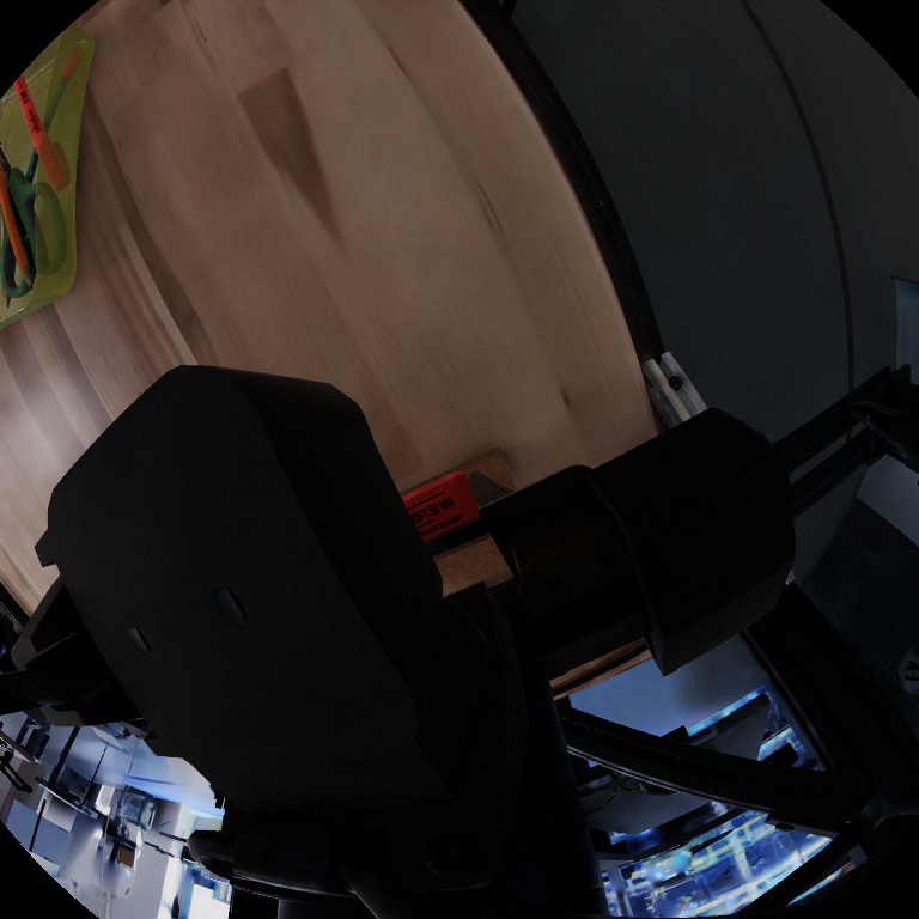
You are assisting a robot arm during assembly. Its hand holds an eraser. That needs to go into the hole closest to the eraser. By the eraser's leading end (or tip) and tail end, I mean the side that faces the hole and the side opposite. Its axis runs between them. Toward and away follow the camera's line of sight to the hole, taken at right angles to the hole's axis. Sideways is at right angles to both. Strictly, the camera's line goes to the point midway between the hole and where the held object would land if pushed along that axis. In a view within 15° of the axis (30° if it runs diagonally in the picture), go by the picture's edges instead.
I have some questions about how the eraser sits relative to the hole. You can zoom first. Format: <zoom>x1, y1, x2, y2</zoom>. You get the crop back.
<zoom>320, 430, 530, 640</zoom>
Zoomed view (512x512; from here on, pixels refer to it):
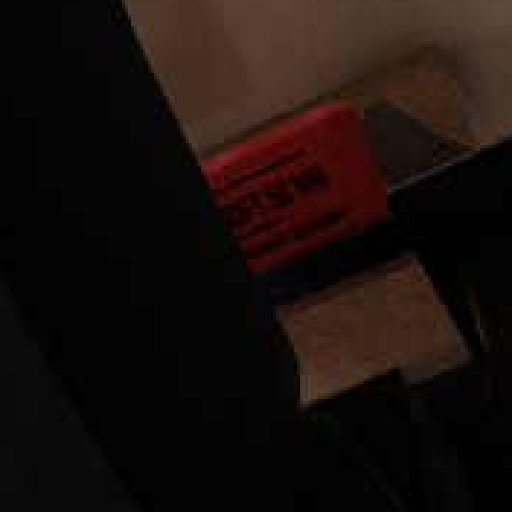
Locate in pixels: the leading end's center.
[290, 244]
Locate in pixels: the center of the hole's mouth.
[307, 274]
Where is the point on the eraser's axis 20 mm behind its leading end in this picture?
[234, 154]
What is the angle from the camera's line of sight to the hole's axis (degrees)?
56°
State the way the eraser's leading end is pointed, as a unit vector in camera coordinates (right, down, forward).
[0.45, 0.83, 0.33]
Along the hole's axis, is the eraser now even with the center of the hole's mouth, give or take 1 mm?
no
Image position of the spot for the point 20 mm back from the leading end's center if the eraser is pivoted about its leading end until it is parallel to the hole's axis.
[236, 157]
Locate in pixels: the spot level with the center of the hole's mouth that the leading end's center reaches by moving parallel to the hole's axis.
[309, 274]
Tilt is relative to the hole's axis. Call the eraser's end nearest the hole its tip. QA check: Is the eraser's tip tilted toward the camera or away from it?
The tip is tilted 5° toward the camera.
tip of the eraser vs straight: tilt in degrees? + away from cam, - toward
-5°
